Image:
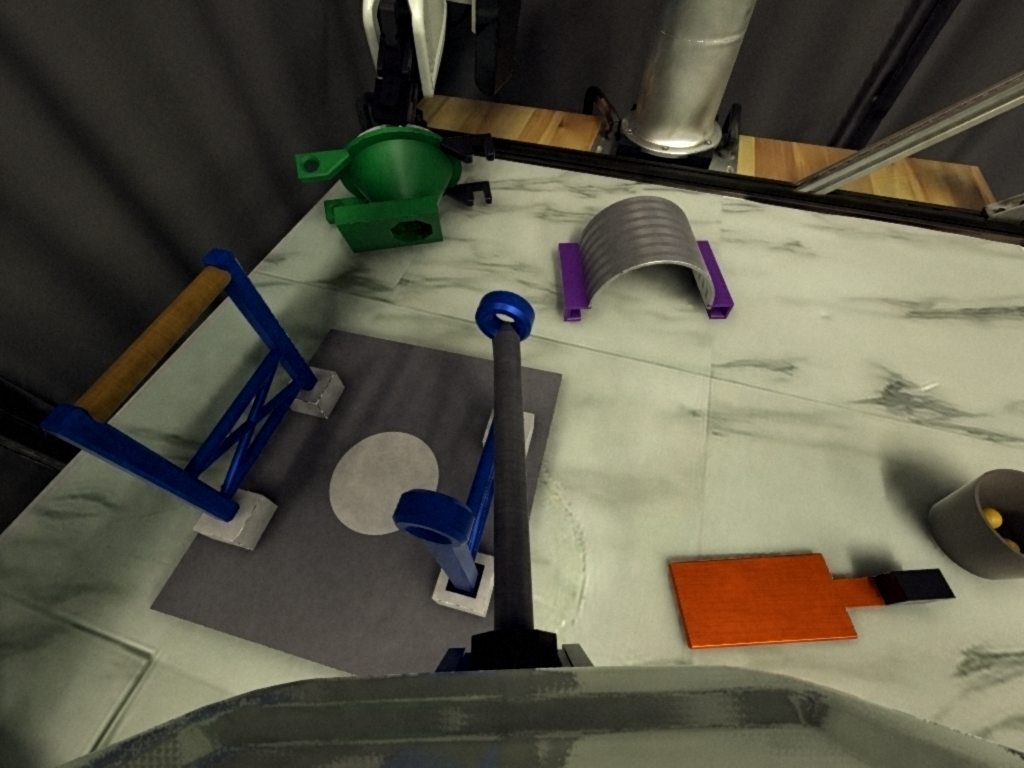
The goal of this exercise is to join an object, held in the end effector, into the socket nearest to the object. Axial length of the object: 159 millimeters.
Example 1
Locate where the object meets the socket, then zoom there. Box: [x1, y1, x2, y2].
[440, 290, 550, 400]
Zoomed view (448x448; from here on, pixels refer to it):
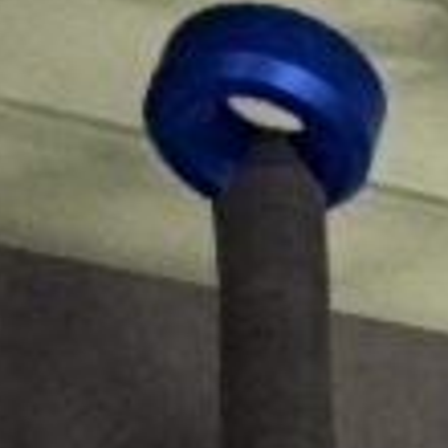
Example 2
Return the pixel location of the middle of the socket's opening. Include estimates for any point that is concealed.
(251, 150)
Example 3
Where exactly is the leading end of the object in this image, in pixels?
(270, 141)
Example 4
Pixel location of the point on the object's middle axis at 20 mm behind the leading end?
(273, 277)
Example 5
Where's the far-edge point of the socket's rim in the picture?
(237, 192)
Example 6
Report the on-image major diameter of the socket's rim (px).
140
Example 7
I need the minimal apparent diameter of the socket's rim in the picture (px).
89
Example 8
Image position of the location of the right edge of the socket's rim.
(318, 174)
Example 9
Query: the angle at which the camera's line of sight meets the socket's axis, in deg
50
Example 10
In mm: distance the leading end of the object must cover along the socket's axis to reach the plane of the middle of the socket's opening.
1.7 mm
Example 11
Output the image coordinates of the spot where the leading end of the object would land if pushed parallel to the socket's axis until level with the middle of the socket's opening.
(274, 130)
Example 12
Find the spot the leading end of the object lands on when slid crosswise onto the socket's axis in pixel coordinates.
(248, 161)
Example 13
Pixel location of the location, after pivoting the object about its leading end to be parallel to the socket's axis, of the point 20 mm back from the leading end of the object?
(223, 276)
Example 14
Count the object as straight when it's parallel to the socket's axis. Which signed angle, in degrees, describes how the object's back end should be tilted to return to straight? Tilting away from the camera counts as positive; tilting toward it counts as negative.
+6°
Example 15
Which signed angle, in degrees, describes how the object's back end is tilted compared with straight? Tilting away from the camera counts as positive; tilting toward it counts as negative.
-6°
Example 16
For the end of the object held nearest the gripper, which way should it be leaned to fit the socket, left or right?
left
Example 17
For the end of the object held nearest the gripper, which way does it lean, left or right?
right
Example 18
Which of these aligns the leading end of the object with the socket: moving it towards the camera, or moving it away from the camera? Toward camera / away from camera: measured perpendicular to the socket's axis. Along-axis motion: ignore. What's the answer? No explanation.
Away
